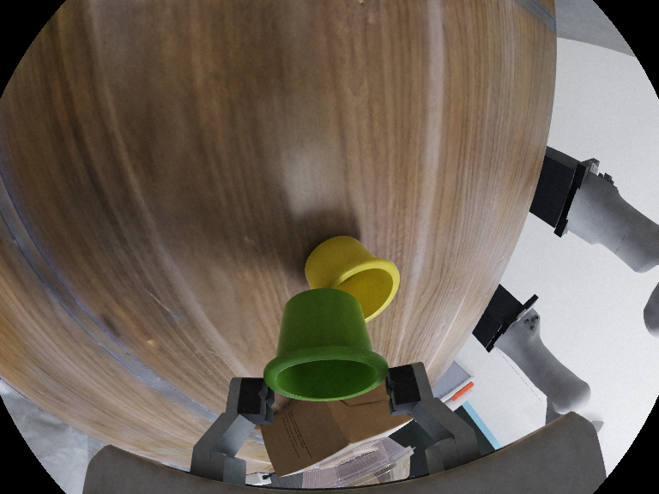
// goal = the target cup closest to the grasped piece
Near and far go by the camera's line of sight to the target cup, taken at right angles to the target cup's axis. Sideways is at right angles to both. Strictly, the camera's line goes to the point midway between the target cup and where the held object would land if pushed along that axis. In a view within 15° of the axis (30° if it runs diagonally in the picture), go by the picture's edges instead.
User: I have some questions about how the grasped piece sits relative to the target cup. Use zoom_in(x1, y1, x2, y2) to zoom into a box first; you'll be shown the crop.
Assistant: zoom_in(160, 200, 440, 480)
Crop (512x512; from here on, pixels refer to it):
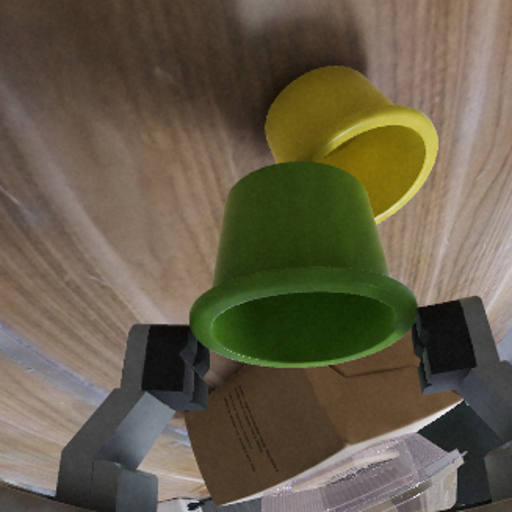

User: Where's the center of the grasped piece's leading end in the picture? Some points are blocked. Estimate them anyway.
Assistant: [296, 210]

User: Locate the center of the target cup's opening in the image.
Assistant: [366, 182]

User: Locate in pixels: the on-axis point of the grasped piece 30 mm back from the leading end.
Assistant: [303, 309]

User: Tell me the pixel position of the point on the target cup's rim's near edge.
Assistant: [346, 141]

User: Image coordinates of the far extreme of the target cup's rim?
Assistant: [381, 214]

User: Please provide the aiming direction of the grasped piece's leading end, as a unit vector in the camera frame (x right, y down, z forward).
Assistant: [-0.07, -0.59, 0.81]

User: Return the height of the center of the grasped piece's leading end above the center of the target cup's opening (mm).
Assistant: 8 mm

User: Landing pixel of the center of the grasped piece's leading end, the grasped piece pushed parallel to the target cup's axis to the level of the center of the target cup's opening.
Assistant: [287, 190]

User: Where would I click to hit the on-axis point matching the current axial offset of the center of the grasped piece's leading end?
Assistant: [378, 199]

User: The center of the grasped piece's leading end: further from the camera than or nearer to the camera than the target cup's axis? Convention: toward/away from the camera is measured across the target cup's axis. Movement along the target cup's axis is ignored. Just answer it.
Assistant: Nearer

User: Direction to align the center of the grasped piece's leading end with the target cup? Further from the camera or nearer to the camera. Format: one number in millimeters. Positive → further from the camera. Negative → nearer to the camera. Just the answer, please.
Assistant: +17

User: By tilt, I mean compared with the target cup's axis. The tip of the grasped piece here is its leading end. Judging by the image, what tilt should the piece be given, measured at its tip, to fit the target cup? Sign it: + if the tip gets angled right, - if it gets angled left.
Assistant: -18°

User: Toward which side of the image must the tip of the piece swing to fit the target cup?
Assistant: Left

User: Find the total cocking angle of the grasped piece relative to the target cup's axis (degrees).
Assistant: 19 deg
